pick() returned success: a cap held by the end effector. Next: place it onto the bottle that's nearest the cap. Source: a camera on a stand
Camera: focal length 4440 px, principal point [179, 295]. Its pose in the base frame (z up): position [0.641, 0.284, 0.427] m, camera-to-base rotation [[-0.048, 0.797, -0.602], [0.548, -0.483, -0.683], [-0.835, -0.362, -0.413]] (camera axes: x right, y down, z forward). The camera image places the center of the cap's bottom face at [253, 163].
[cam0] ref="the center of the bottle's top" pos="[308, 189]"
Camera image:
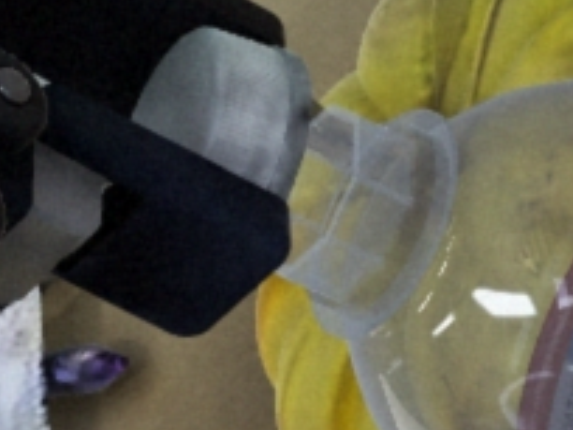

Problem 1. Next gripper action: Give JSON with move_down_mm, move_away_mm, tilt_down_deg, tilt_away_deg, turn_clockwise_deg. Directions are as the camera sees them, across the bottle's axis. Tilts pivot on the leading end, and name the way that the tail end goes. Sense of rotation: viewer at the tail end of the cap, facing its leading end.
{"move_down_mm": 0.2, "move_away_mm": -0.7, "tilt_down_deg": -4, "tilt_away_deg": -2, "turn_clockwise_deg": 0}
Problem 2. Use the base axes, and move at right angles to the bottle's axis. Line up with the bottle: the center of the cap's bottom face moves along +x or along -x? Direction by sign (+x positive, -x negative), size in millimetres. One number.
+1
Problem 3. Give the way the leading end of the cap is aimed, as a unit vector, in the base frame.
[-0.02, 0.07, -1.00]
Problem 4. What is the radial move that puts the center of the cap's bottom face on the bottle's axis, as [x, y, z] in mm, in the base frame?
[0.6, 0.4, 0.0]
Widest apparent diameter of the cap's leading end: 234 px
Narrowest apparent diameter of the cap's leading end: 89 px
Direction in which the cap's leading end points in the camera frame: [0.87, 0.31, 0.37]
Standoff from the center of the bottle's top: 8 mm
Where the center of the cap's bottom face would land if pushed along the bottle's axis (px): [306, 187]
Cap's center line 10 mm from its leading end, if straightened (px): [186, 132]
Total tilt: 4 degrees
